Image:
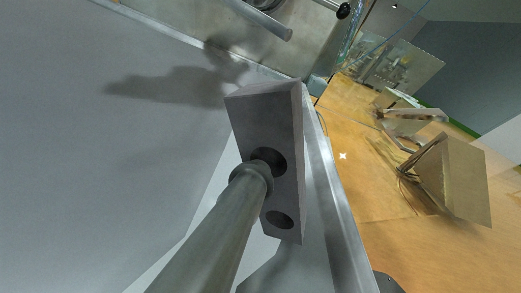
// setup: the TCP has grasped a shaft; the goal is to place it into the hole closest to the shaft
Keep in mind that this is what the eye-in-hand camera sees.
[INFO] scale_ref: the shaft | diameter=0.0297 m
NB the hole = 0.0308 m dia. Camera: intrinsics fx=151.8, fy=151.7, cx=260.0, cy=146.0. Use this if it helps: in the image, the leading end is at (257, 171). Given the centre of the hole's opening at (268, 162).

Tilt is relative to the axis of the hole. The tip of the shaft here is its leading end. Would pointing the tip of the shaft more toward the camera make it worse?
No
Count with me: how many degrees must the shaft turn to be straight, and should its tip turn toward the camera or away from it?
23 degrees, toward the camera.
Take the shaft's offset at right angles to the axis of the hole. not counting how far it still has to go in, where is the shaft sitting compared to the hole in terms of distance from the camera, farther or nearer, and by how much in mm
farther, 6.0 mm
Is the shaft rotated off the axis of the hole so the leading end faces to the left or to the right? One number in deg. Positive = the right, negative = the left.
-1
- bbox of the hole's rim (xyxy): [250, 146, 287, 177]
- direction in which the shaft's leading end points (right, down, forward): [0.20, -0.23, 0.95]
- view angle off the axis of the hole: 44 deg
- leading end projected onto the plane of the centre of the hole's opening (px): (261, 165)
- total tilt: 23 deg
